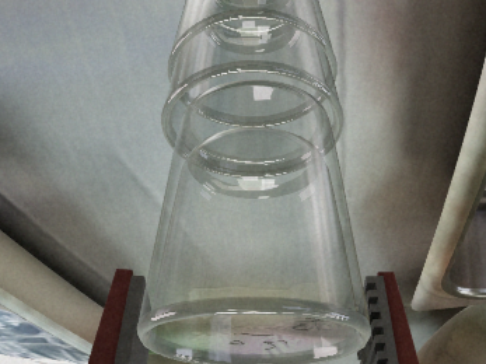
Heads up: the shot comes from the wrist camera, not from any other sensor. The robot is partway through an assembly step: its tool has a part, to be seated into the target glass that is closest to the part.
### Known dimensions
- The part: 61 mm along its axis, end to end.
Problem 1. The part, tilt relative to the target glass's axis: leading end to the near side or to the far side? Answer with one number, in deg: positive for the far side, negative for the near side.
-1
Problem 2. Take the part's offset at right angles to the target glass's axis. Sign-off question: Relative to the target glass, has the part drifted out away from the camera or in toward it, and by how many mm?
In toward the camera, 7 mm
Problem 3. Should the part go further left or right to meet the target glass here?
left
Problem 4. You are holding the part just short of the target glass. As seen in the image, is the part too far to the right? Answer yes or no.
Yes
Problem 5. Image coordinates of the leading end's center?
(255, 124)
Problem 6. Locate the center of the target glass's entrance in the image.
(252, 130)
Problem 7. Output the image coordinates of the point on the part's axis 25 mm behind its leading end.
(255, 206)
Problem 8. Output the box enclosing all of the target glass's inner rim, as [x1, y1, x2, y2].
[168, 73, 336, 175]
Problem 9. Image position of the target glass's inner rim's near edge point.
(251, 73)
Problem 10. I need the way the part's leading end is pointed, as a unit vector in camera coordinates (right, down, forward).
[0.01, -0.82, 0.57]
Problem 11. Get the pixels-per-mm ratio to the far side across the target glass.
2.1
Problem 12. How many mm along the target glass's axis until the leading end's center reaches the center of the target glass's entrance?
3 mm
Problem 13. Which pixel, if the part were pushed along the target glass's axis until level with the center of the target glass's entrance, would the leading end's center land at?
(255, 115)
